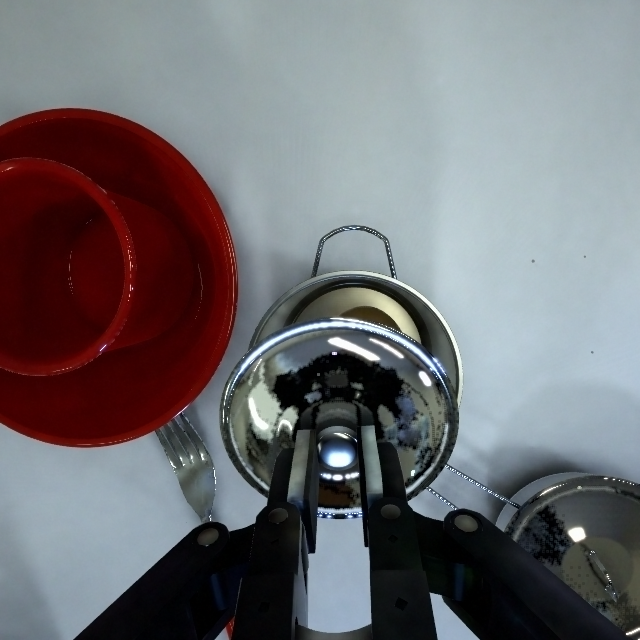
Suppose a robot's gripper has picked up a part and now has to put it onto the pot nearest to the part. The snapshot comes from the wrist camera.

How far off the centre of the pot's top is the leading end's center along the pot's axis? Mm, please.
Can't tell exactly when looking along the axis: probably 9 to 29 mm. A side view would help.
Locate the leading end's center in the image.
(337, 427)
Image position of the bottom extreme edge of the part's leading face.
(337, 519)
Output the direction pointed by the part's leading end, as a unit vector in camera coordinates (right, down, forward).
[0.04, -0.36, 0.93]
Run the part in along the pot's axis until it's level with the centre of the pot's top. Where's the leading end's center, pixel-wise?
(340, 413)
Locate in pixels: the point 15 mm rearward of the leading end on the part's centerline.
(337, 451)
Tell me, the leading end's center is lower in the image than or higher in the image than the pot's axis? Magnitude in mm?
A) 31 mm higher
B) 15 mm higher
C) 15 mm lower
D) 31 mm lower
C
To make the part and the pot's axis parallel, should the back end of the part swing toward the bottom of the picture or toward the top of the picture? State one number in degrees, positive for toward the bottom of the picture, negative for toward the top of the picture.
-16
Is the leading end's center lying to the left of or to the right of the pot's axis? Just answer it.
Left
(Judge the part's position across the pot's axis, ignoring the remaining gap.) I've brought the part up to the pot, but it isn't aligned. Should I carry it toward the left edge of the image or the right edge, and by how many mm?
The right edge, 5 mm
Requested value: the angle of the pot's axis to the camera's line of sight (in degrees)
13°
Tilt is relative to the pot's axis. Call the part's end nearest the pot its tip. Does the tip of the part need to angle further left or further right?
Further right
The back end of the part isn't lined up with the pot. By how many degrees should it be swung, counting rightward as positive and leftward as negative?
-3°
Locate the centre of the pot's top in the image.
(351, 379)
